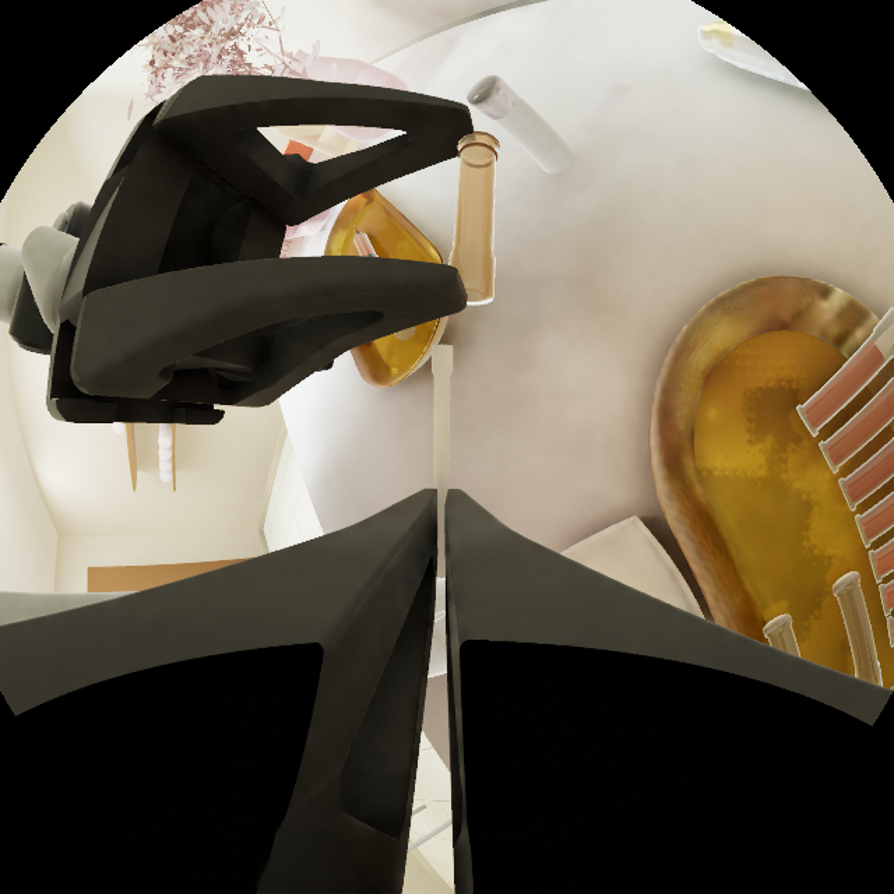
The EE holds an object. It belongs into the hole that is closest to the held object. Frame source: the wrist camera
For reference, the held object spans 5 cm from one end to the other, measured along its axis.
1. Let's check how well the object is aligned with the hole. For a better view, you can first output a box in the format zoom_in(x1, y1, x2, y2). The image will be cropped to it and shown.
zoom_in(320, 280, 560, 520)
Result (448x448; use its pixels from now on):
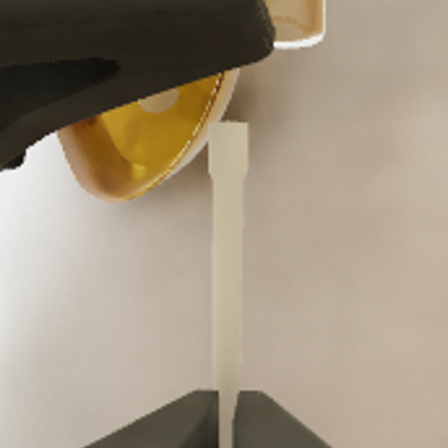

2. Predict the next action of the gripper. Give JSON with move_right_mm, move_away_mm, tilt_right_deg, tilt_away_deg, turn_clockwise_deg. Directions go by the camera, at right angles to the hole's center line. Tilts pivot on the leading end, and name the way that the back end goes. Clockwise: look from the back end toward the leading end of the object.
{"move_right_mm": 5.0, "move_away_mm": -0.1, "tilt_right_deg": -1, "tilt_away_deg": -10, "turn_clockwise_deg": 0}
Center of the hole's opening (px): (279, 31)
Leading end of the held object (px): (228, 121)
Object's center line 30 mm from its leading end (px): (226, 400)
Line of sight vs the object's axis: 88 degrees
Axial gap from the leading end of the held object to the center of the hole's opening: 9.9 mm
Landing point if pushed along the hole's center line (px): (231, 30)
